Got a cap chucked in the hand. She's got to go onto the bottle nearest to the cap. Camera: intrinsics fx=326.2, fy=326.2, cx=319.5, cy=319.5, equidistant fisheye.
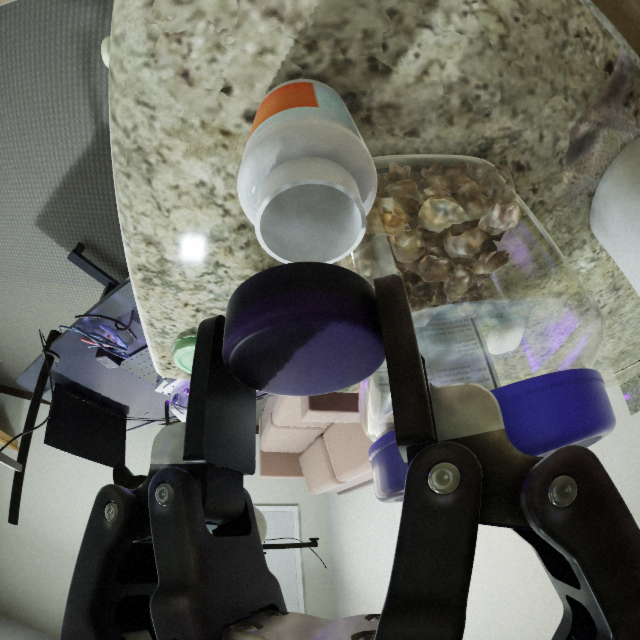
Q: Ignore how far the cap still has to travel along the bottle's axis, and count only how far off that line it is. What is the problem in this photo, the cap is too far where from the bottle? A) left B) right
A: A
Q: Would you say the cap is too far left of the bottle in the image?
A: Yes
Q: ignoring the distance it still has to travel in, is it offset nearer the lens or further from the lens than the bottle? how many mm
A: further from the lens, 7.2 mm
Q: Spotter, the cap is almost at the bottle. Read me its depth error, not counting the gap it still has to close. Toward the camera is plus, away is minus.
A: -7.2 mm
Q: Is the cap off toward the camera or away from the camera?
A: away from the camera
